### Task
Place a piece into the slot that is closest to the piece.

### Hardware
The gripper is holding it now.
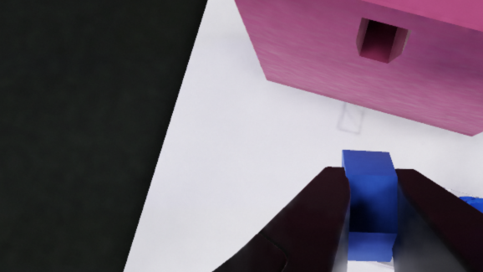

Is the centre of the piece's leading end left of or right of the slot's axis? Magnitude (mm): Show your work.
Leading end at (366, 149), slot at (379, 44)
Gap along the axis ≈ 22.4 mm
Pushed straight in, it lands at (394, 43)
Its miss has a component of 13.9 px right
Scale that way ≈ 4.9 px/mm
Offset = 13.9 / 4.9 = 2.8 mm
Final answer: 2.8 mm right
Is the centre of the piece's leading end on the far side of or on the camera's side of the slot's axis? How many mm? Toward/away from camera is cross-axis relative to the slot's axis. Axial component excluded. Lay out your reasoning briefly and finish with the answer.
Leading end at (366, 149), slot at (379, 44)
Gap along the axis ≈ 22.4 mm
Pushed straight in, it lands at (394, 43)
Its miss has a component of 4.3 px towards the camera
Scale that way ≈ 1.44 px/mm
Offset = 4.3 / 1.44 = 3.0 mm
Final answer: 3.0 mm to the camera's side
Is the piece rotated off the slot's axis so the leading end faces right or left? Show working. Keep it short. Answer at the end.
Leading end at (366, 149)
20 mm back along its center line: (366, 253)
If it were straight, that would be at (339, 249)
The difference has a component of 27.3 px right
At about 5.29 px/mm, that's 27.3 / 5.29 = 5.2 mm
Its tail end leans asin(5.2 / 20) = 15° that way, so its leading end points left
Final answer: left
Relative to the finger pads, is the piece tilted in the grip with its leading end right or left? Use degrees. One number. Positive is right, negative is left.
0
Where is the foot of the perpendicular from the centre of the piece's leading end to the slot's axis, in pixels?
(351, 147)
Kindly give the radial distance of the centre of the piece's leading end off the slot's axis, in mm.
4.1
